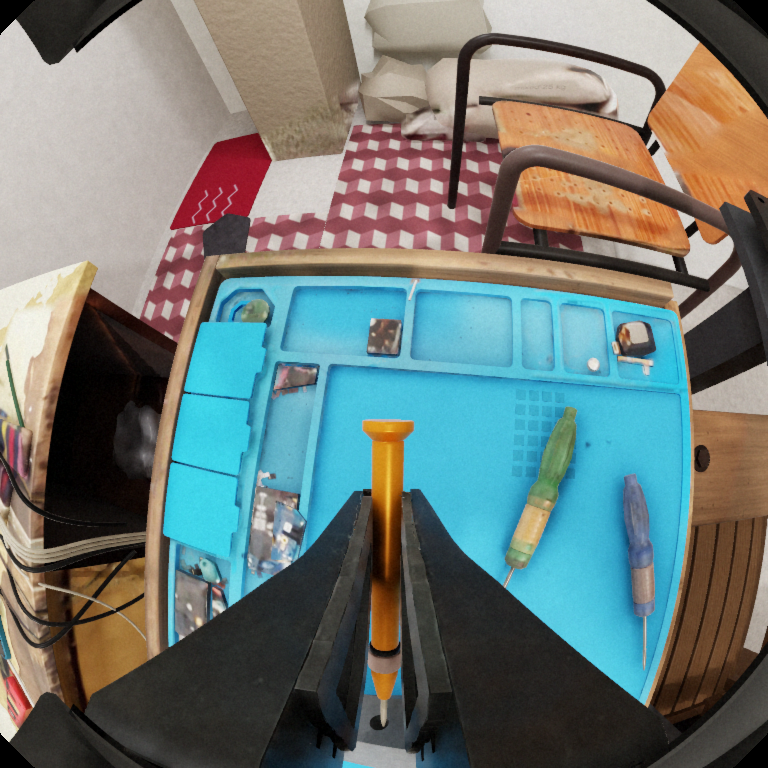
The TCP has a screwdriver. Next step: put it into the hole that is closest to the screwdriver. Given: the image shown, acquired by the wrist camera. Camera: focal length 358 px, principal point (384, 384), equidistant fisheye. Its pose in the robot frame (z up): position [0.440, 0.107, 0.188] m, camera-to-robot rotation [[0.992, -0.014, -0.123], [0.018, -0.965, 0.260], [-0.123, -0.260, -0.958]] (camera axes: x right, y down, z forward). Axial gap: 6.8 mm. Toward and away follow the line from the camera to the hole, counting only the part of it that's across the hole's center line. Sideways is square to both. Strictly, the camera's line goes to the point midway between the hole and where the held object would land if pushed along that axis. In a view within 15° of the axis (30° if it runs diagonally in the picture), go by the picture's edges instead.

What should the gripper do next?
Tilt the screwdriver's rear end 18° to the left and 7° toward the viewer, pivoting on its leading end. Move the screwdriver 5.7 mm away from the viewer. Then guide it straight in.

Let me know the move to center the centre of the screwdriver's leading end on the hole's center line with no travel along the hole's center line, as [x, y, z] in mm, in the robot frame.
[-3.7, 1.5, -4.1]

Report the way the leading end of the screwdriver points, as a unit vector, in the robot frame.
[-0.02, -0.98, -0.21]

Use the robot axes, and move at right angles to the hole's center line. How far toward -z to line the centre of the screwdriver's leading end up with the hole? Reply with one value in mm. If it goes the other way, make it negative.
4.1

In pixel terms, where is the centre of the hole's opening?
(379, 722)

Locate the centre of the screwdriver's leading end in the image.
(383, 725)

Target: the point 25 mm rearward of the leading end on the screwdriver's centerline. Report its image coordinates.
(384, 682)

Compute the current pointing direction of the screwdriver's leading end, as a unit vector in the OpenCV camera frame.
[-0.01, 1.00, -0.05]

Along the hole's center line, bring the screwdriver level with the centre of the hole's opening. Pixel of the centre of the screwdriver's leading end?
(387, 732)

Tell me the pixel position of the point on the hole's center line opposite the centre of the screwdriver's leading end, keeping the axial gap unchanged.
(374, 716)
